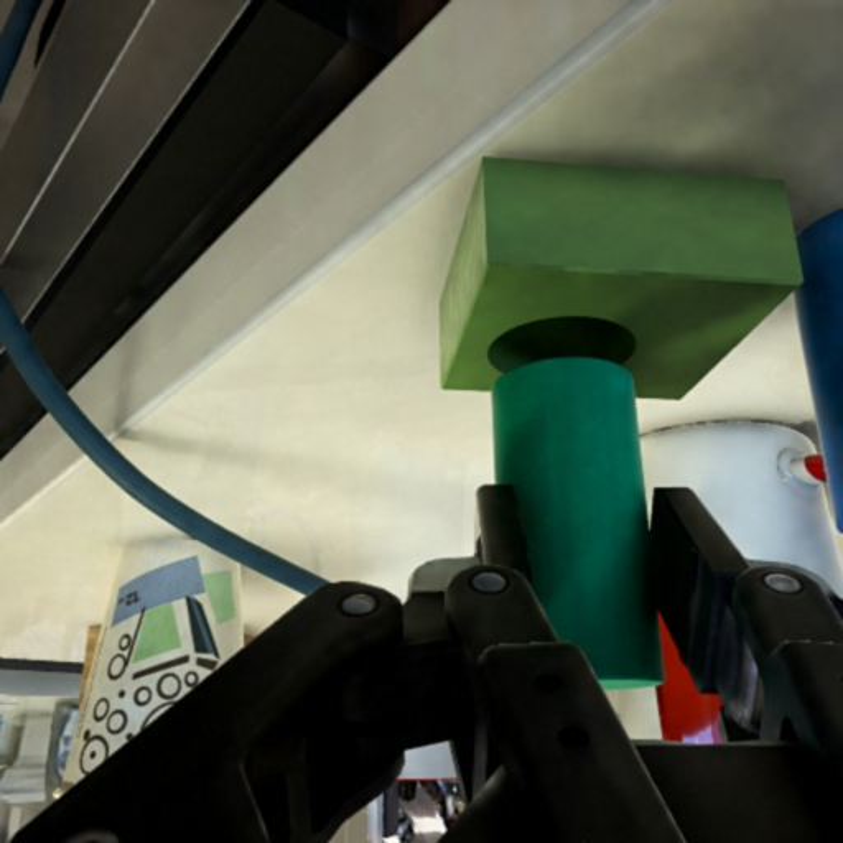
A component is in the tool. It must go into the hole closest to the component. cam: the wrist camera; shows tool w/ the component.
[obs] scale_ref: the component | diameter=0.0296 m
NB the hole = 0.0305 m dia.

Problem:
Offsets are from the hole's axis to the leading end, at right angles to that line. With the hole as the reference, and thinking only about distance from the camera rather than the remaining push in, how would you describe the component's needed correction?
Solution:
Closer to the camera
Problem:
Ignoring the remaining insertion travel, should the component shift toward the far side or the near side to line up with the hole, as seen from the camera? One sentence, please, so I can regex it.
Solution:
It should shift toward the near side.
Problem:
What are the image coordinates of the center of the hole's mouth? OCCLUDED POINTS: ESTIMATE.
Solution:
(561, 351)
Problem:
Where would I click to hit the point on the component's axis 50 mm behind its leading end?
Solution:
(578, 627)
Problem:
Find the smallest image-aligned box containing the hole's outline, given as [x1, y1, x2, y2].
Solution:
[487, 316, 635, 381]
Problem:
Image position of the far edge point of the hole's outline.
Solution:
(563, 381)
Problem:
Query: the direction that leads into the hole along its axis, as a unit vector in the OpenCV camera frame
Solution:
[-0.01, -0.93, 0.37]
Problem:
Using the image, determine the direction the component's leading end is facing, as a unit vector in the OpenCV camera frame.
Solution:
[-0.01, -0.93, 0.36]
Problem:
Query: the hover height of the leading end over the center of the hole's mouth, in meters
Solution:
0.0054 m
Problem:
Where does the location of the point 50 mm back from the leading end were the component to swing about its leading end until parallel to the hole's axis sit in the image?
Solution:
(579, 626)
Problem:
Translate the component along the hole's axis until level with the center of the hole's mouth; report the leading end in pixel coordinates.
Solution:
(559, 362)
